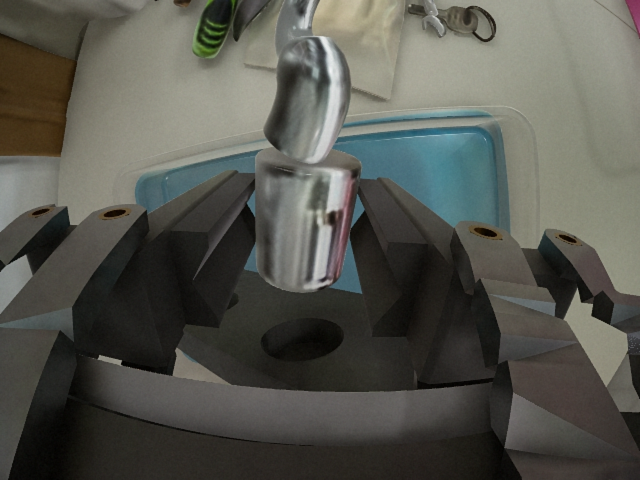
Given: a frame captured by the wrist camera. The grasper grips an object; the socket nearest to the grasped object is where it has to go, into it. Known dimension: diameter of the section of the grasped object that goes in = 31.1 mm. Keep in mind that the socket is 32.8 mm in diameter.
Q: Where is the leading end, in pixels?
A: (299, 265)
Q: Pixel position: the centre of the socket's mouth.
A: (302, 337)
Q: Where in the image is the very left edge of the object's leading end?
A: (255, 264)
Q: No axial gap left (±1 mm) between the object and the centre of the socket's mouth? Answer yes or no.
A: No
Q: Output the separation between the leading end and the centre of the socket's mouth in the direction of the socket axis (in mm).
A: 29.6
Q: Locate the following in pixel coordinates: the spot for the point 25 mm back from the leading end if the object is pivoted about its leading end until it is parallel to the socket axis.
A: (291, 196)
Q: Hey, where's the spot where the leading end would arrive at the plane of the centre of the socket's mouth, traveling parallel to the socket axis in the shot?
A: (307, 336)
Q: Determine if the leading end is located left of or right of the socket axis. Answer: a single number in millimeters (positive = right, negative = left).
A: 2.3
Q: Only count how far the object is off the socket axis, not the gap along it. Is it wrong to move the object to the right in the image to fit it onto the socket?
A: Yes
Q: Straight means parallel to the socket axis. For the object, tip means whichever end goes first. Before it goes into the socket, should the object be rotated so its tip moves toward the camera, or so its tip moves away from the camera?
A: It should be rotated so its tip moves toward the camera.
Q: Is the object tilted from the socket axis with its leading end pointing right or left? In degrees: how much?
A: 9 degrees left
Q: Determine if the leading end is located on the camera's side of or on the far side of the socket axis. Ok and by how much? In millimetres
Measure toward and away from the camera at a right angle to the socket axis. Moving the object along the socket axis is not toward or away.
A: 0.1 mm to the far side
